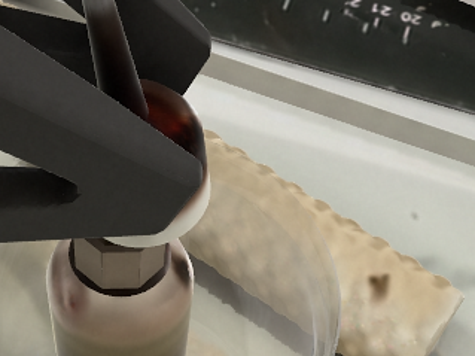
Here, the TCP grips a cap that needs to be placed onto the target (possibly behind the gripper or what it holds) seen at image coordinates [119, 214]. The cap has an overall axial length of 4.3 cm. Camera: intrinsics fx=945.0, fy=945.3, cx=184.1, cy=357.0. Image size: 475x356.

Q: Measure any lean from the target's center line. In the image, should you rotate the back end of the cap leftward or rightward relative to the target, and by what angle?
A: Rightward, 10°
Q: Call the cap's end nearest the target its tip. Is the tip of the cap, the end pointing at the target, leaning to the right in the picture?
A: Yes
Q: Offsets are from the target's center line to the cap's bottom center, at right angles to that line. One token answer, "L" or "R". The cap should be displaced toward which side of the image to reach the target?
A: L
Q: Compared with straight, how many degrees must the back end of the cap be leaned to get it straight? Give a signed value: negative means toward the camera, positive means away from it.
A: +3°
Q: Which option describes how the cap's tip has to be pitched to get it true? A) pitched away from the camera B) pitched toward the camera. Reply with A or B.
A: B
